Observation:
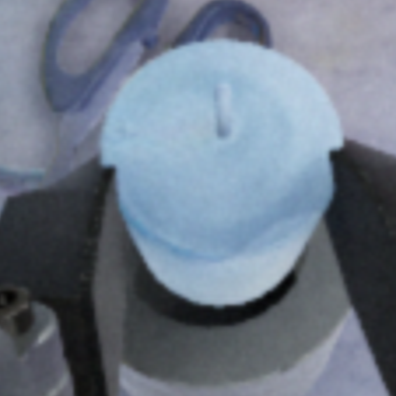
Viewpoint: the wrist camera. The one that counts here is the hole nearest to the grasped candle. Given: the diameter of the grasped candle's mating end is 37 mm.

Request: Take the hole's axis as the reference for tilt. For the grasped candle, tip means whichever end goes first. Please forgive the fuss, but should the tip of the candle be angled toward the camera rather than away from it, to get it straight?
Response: Yes
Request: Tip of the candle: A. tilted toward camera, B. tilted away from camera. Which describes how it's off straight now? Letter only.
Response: B
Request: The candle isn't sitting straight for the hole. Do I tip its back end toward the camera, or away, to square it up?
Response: Away
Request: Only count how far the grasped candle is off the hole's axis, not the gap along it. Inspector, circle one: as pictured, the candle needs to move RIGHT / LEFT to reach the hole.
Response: Left
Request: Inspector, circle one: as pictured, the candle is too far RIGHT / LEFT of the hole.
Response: Right
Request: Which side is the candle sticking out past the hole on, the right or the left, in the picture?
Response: right
